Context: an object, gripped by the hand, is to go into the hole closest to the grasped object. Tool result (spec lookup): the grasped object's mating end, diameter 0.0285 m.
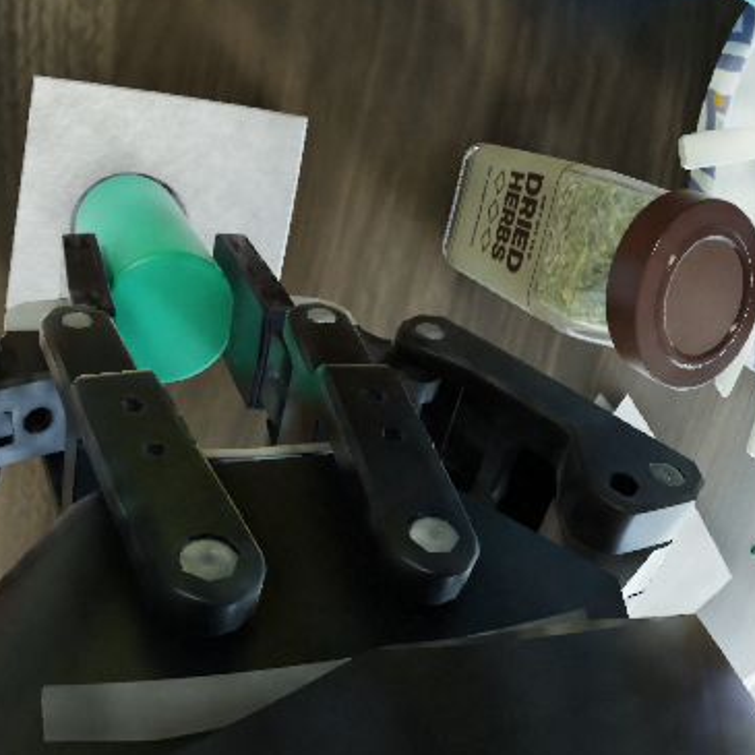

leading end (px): (128, 226)
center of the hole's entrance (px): (130, 234)
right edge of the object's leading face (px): (180, 225)
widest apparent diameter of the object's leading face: 105 px
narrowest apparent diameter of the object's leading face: 101 px
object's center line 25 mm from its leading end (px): (140, 258)
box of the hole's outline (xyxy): [68, 172, 192, 295]
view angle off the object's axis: 19 degrees
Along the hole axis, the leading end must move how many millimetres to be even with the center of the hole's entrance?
Unclear when looking along the axis: about 0 to 11 mm. A side view would help.
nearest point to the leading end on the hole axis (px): (130, 236)
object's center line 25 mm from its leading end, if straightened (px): (132, 245)
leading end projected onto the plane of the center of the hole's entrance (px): (127, 224)
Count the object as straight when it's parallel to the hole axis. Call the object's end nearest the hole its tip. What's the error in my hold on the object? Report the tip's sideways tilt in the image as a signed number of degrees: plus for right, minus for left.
-5°
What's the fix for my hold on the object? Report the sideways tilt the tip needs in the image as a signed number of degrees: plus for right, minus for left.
5°
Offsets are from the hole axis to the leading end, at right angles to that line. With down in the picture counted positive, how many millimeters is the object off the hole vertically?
-3 mm
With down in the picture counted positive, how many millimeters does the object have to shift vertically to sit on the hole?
3 mm
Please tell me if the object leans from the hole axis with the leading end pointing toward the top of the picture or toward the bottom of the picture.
up
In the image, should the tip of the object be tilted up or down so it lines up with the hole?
down
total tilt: 9 degrees
